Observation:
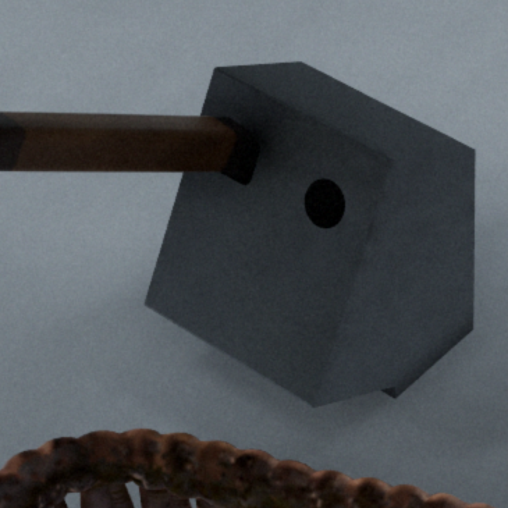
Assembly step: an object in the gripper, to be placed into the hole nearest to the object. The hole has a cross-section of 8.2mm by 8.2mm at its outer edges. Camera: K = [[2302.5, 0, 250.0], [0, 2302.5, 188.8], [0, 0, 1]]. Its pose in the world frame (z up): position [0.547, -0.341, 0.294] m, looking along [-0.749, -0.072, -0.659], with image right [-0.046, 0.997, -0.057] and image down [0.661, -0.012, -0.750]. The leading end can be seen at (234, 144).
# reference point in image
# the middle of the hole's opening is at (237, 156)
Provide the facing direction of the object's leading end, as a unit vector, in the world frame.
[-0.63, 0.54, -0.55]

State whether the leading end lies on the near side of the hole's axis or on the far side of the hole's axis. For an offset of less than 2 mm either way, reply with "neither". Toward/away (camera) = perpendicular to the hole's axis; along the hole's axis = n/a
neither

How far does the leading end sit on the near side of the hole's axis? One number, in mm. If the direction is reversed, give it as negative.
1.0

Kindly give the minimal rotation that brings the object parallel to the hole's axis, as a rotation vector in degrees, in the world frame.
[2, 4, 1]

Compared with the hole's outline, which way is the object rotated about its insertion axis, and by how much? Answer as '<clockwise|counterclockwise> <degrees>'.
clockwise 5

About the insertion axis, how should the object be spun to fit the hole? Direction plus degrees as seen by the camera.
CCW 5°

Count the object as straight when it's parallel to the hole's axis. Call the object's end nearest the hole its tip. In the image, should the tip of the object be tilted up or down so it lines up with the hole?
up

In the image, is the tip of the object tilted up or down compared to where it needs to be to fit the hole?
down

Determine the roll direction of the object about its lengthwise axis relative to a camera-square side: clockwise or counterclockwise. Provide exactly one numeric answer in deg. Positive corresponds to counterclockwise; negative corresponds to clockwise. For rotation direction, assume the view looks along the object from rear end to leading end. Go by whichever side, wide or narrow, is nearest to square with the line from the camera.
-28

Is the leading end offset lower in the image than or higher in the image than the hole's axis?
Higher

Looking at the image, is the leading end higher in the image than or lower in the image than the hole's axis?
Higher

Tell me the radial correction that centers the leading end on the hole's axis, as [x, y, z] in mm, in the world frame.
[0.9, -0.6, -2.0]

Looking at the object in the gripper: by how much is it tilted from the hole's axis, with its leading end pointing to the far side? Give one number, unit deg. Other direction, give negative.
1

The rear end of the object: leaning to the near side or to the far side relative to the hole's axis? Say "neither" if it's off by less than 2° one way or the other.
neither
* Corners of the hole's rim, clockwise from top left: (226, 123), (262, 143), (248, 188), (212, 168)
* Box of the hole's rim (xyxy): [212, 123, 262, 188]
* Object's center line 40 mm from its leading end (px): (75, 142)
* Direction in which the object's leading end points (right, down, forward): [0.60, -0.01, 0.80]
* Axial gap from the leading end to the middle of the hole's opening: 1.8 mm
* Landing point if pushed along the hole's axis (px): (240, 143)
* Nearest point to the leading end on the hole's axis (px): (230, 156)
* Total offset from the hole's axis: 2.3 mm
